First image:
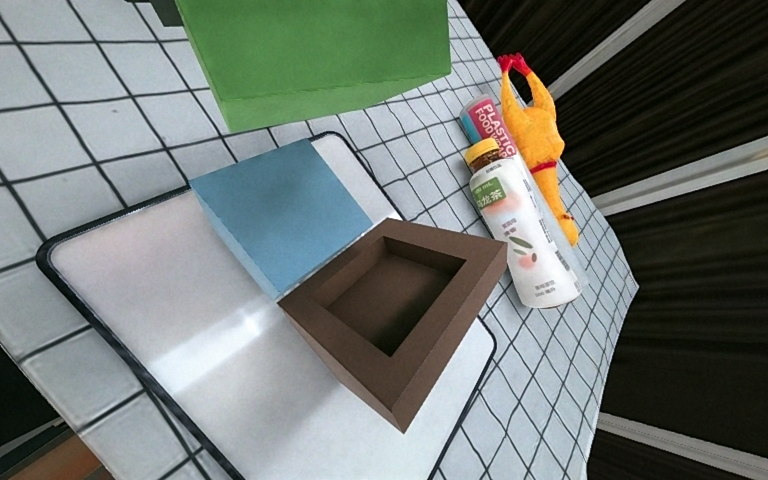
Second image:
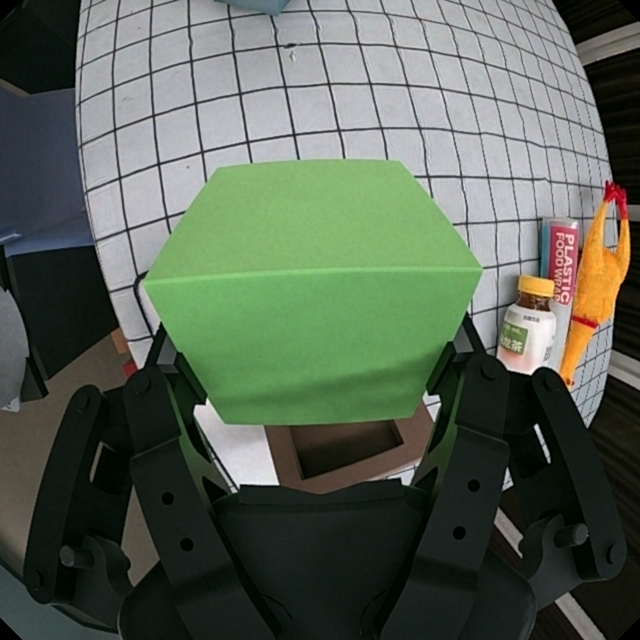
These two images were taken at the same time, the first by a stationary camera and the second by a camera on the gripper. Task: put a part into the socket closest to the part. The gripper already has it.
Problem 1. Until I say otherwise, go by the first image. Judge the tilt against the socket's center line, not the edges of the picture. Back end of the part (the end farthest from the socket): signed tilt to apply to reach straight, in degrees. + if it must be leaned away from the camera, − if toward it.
-7°

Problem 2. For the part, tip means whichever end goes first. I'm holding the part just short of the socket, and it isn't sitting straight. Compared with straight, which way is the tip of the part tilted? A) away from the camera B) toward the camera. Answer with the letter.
B

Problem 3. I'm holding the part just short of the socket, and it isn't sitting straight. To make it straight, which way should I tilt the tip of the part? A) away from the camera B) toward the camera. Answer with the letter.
A

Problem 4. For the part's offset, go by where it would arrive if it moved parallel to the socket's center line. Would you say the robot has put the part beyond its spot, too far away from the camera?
No

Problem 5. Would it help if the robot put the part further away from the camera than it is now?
Yes

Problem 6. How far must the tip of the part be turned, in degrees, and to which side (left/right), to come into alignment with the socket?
4 degrees, right

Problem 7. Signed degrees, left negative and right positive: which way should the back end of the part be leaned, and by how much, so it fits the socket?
-4°
